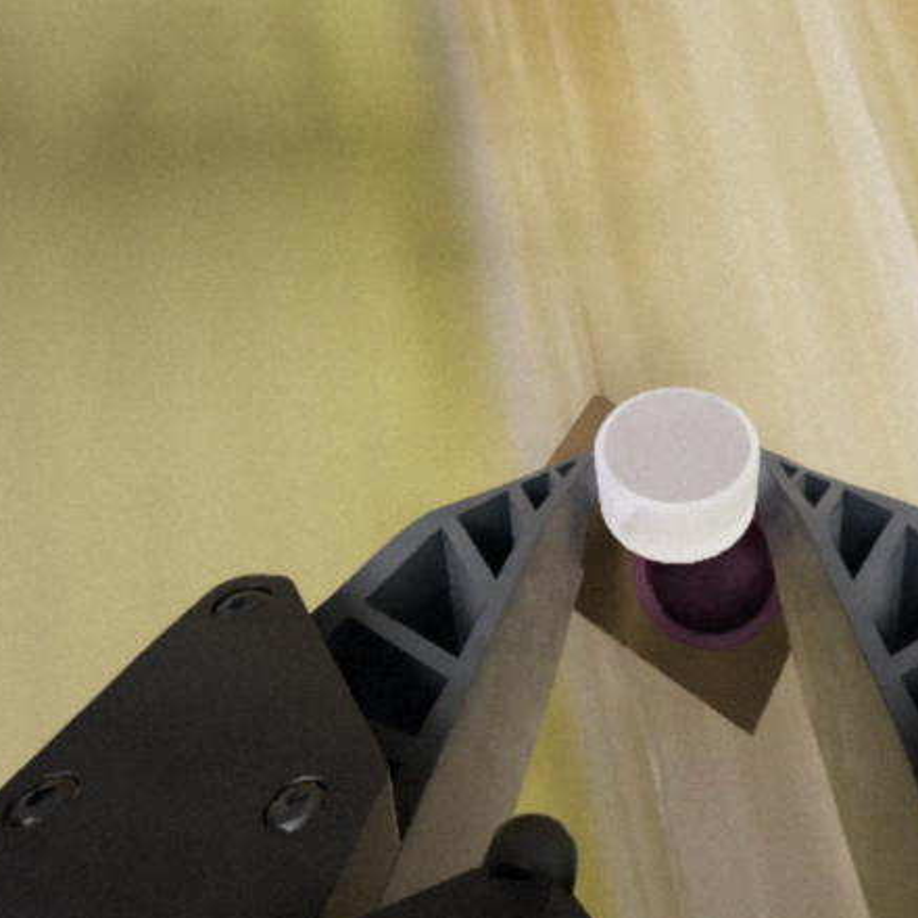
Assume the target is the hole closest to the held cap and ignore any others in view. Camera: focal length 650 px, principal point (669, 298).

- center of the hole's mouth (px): (709, 560)
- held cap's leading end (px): (677, 496)
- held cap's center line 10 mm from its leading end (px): (677, 458)
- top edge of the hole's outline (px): (707, 494)
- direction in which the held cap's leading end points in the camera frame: [0.02, 0.81, 0.58]

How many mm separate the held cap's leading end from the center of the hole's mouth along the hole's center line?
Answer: Unclear from nearly end-on: about 25 to 42 mm. A look from the side would settle it.
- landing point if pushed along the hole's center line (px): (696, 544)
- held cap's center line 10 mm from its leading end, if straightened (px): (671, 479)

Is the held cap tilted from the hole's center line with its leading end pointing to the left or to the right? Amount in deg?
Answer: left, 5 deg

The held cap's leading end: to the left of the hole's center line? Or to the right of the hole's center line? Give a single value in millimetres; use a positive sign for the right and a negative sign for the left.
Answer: -3

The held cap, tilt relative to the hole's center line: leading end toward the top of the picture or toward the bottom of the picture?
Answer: down

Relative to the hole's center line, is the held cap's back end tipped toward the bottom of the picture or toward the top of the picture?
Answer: up

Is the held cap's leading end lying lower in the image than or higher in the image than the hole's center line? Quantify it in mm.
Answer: higher, 4 mm

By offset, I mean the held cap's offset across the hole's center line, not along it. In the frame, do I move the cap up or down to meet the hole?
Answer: down
